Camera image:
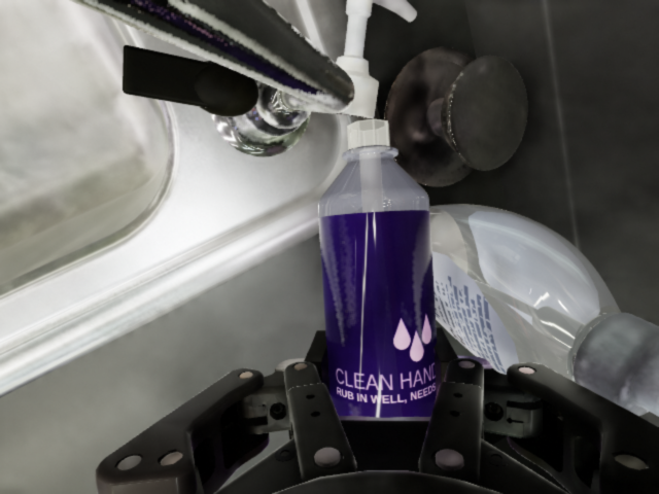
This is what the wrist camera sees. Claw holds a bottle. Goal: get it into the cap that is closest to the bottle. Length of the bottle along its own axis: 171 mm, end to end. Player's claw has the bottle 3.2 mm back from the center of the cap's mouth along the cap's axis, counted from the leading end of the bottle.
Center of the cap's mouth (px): (345, 114)
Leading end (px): (368, 125)
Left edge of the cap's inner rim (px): (321, 111)
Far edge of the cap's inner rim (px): (346, 115)
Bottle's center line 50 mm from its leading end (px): (374, 241)
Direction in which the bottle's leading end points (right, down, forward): [-0.06, -1.00, -0.03]
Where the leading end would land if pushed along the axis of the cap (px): (369, 117)
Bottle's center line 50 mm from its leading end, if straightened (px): (351, 236)
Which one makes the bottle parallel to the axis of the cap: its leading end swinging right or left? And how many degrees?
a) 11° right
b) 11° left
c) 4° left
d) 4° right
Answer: a
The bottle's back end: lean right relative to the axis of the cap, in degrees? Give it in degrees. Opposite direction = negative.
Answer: 11
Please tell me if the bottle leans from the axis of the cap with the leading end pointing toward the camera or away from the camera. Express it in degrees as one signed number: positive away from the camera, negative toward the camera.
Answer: 16
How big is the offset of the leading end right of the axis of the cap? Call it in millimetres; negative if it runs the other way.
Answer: 10.3
